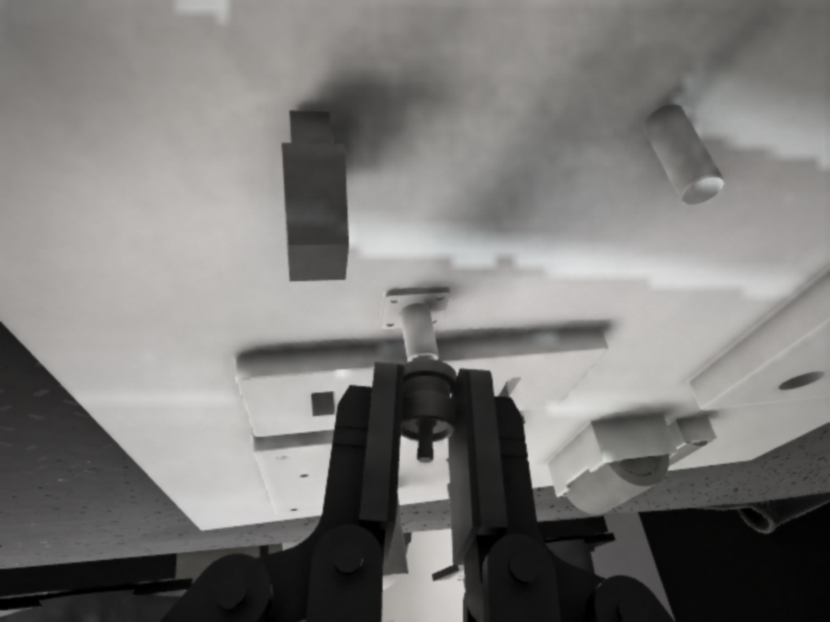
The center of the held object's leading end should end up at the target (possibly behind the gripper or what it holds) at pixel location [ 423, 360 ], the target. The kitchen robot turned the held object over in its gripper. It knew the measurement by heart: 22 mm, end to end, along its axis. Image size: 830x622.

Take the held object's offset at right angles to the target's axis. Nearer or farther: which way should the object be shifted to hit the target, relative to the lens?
Farther
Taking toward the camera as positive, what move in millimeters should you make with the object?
-7 mm
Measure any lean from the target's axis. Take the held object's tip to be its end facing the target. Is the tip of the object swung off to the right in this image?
Yes.
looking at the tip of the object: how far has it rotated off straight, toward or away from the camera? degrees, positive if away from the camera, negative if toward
+7°
